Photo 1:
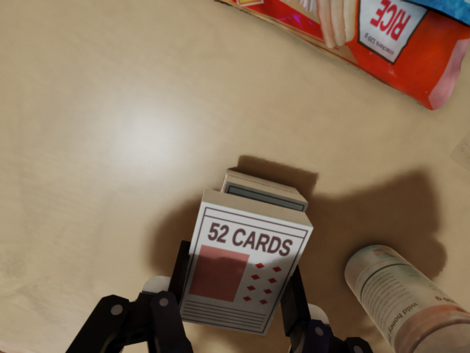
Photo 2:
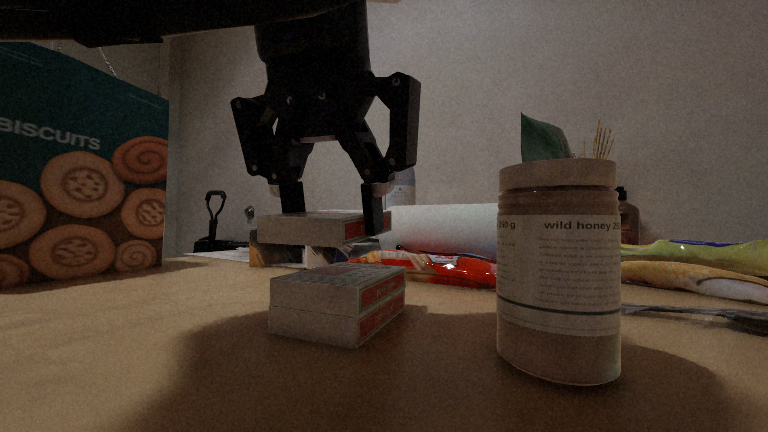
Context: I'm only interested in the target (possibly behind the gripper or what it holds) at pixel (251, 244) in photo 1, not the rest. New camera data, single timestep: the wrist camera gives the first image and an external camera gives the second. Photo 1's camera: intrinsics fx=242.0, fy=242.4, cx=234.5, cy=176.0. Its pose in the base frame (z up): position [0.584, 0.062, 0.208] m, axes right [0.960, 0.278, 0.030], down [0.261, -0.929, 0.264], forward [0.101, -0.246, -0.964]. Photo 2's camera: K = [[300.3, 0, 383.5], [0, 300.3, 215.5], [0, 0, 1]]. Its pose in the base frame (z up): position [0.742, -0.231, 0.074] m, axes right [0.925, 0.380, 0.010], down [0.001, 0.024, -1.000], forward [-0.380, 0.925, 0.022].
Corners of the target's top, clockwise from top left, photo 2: (268, 277), (339, 261), (406, 266), (357, 287)
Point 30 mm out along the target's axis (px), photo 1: (255, 267)
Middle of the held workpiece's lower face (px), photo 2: (333, 236)
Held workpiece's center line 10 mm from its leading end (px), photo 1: (237, 268)
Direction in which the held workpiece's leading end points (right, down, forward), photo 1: [-0.02, -0.35, 0.94]
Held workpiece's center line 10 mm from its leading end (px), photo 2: (332, 223)
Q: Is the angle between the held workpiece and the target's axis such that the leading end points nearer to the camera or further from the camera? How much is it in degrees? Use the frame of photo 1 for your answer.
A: 5 degrees nearer
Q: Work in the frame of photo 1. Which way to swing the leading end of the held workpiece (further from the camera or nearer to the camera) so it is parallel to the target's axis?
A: Further
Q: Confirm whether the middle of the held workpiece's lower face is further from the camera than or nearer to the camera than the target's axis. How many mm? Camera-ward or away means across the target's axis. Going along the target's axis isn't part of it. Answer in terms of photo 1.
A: 6.9 mm nearer
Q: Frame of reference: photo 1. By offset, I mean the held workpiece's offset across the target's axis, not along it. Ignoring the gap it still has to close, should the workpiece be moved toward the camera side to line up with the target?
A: No
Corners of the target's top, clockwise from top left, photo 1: (226, 180), (309, 202), (272, 298), (197, 282)
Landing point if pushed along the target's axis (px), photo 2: (332, 269)
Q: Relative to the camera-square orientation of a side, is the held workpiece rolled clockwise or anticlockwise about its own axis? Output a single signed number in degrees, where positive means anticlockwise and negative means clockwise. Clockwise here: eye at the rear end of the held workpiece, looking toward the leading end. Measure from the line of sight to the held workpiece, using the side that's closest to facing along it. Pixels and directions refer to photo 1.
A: -17
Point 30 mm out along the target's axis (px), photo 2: (347, 231)
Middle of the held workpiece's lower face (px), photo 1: (236, 257)
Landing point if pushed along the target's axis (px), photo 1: (235, 238)
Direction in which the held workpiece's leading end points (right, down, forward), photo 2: [0.01, 1.00, 0.07]
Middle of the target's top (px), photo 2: (346, 271)
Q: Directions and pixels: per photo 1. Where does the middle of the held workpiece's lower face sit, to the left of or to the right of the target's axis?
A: Left
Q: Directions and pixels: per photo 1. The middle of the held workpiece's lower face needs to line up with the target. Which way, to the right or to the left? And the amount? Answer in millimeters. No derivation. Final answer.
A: 11.7 mm right
